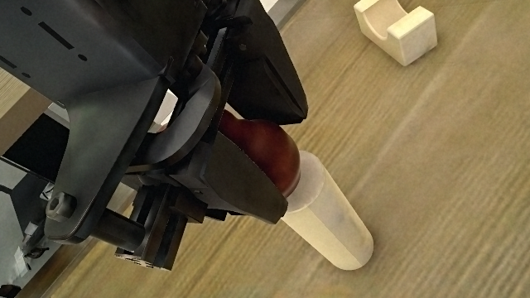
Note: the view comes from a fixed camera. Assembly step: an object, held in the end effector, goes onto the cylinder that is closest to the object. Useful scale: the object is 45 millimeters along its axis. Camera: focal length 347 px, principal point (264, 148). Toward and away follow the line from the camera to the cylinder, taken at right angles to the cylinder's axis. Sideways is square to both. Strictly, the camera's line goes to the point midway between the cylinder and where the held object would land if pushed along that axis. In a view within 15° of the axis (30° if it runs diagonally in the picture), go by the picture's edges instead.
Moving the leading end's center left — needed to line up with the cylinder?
no

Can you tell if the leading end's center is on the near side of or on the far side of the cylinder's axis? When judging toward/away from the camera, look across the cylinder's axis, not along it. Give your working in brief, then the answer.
Leading end at (273, 176), cylinder at (290, 179)
Gap along the axis ≈ 2.7 mm
Pushed straight on, it lands at (276, 179)
Its miss has a component of 9.2 px to the far side
Scale that way ≈ 1.89 px/mm
Offset = 9.2 / 1.89 = 4.9 mm
Answer: far side

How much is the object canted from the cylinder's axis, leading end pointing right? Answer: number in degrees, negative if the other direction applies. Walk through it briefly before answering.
Leading end at (273, 176)
30 mm back along its center line: (236, 139)
If it were straight, that would be at (236, 138)
The difference has a component of 0.7 px left
At about 2.79 px/mm, that's 0.7 / 2.79 = 0.3 mm
Its top leans asin(0.3 / 30) = 1° that way, so its leading end points right
Answer: 1

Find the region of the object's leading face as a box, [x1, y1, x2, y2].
[246, 150, 302, 205]

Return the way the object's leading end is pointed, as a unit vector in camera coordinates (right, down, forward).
[0.46, 0.51, 0.72]
